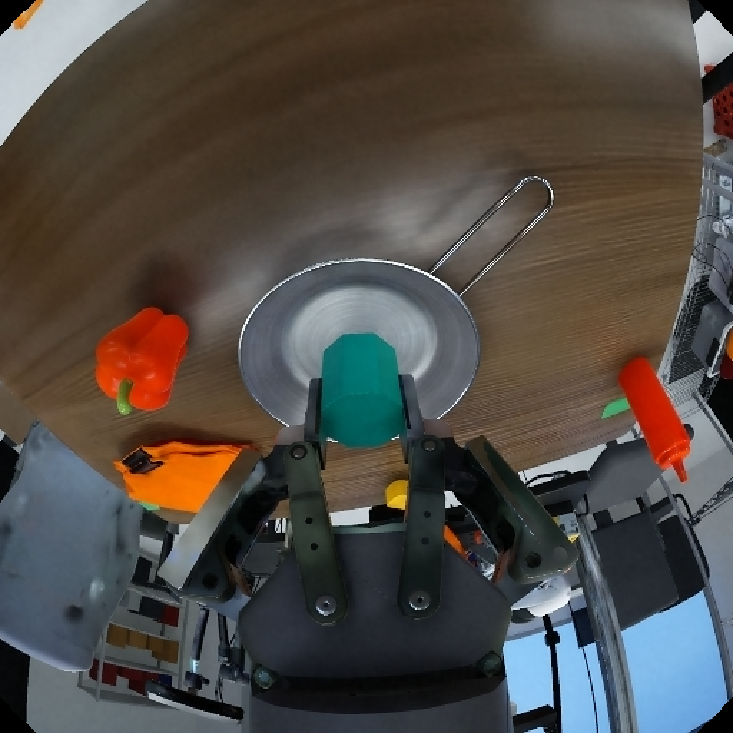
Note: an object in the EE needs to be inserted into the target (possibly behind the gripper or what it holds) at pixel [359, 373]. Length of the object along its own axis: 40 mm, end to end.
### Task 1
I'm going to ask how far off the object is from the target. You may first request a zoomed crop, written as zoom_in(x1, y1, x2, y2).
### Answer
zoom_in(140, 70, 590, 520)
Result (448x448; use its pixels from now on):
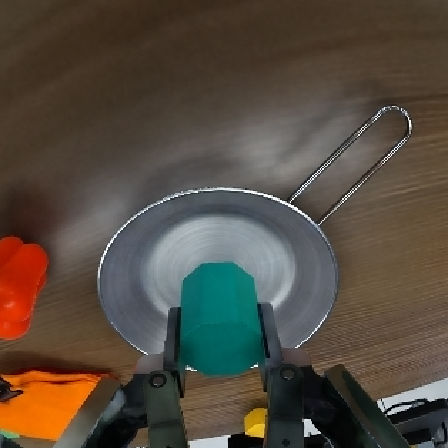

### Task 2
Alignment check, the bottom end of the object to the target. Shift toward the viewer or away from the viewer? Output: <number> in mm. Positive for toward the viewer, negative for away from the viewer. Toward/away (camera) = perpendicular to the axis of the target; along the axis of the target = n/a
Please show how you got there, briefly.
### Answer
Leading end at [218, 291], target at [218, 301]
Gap along the axis ≈ 4.9 mm
Pushed straight in, it lands at [218, 285]
Its miss has a component of 16.8 px toward the viewer
Scale that way ≈ 1.37 px/mm
Offset = 16.8 / 1.37 = 12.3 mm
Answer: -12.3

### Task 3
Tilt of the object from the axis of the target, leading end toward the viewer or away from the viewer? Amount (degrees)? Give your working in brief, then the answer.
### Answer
Leading end at [218, 291]
30 mm back along its center line: [220, 334]
If it were straight, that would be at [220, 334]
The difference has a component of 0.2 px toward the viewer
At about 1.44 px/mm, that's 0.2 / 1.44 = 0.1 mm
Its back end leans asin(0.1 / 30) = 0° that way
Answer: 0°
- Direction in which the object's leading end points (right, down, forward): [-0.04, -0.67, 0.75]
